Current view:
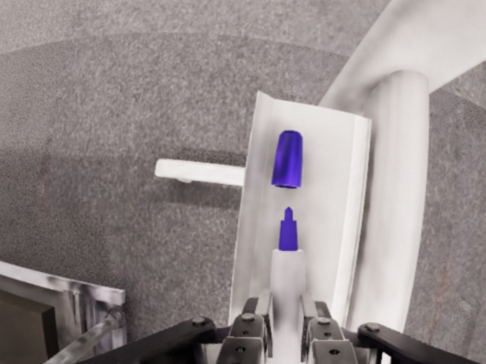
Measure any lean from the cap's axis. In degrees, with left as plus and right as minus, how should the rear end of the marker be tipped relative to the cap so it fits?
+5°

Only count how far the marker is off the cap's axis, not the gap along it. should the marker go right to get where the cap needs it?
no

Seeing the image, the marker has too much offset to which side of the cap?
The right
